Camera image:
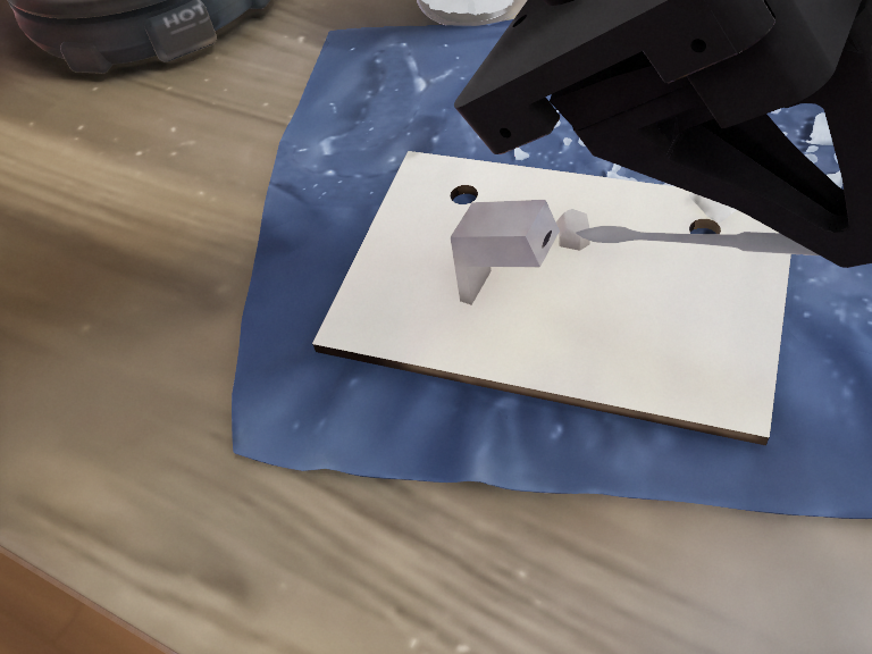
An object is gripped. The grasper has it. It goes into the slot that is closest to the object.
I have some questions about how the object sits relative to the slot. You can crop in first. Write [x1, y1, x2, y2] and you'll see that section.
[510, 150, 640, 280]
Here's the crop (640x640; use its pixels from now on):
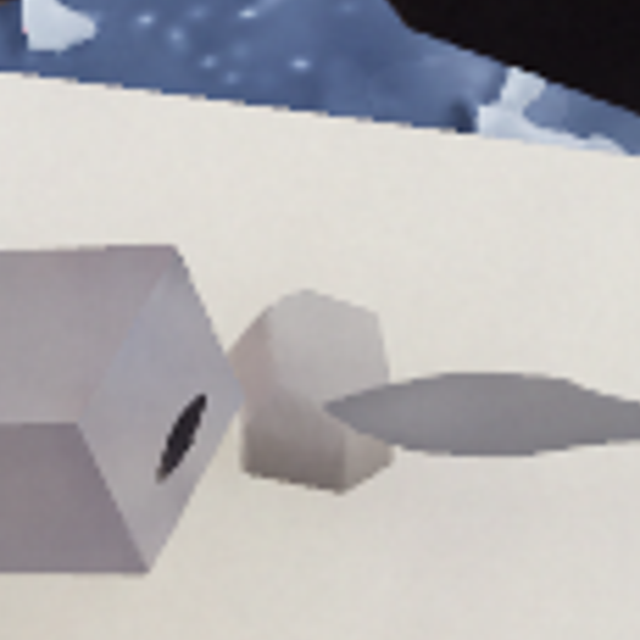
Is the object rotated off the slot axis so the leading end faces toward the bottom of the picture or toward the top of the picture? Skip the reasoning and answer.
up
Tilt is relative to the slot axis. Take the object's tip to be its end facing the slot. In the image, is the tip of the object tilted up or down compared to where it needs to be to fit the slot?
up
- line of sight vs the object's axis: 64°
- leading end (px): (323, 405)
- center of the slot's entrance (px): (181, 437)
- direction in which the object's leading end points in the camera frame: [-0.82, -0.12, 0.57]
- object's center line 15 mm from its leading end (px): (549, 418)
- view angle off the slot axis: 60°
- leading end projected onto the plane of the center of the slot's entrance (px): (189, 407)
